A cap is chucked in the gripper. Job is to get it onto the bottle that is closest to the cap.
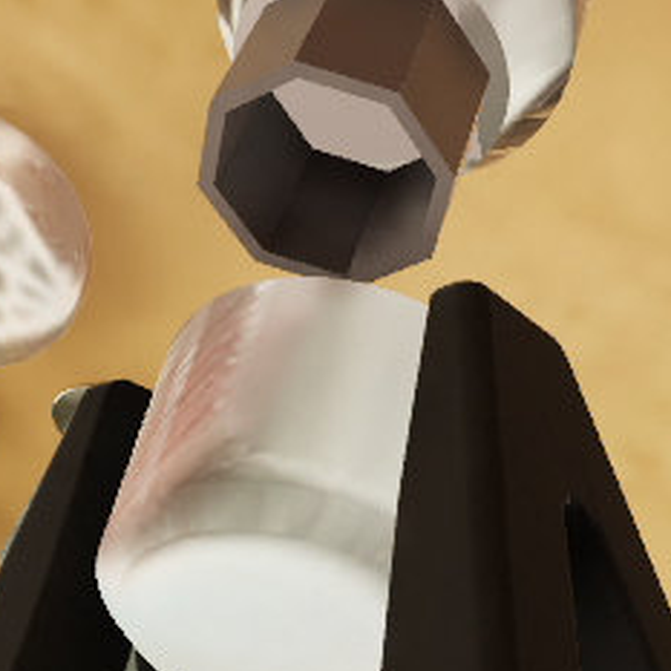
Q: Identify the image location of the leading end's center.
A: [344, 409]
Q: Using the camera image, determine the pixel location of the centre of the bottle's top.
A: [323, 181]
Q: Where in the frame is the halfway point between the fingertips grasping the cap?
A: [318, 359]
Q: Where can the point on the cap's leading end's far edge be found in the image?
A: [297, 512]
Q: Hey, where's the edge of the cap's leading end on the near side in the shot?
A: [399, 289]
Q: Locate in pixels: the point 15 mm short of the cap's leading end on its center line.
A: [299, 571]
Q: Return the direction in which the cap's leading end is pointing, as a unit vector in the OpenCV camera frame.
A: [0.16, -0.72, 0.68]
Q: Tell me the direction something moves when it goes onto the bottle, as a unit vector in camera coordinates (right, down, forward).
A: [0.19, -0.64, 0.74]
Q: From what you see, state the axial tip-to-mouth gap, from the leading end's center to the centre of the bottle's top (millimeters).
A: 19.6
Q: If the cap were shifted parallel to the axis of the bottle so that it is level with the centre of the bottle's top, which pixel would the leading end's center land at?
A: [401, 255]
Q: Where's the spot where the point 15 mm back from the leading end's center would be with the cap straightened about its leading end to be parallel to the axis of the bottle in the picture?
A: [291, 556]
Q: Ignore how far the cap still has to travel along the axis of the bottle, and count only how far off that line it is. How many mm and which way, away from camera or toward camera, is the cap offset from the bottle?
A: 3.9 mm away from the camera.
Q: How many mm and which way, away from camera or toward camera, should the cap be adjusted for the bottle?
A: 3.9 mm toward the camera.
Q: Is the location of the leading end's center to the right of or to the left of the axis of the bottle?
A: right
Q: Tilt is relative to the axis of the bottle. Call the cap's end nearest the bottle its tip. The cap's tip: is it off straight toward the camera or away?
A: Toward, by 4.5°.
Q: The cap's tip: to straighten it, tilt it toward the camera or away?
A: Away, by 4.5°.
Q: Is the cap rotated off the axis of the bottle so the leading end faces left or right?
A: left
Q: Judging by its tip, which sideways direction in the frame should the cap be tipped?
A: Right
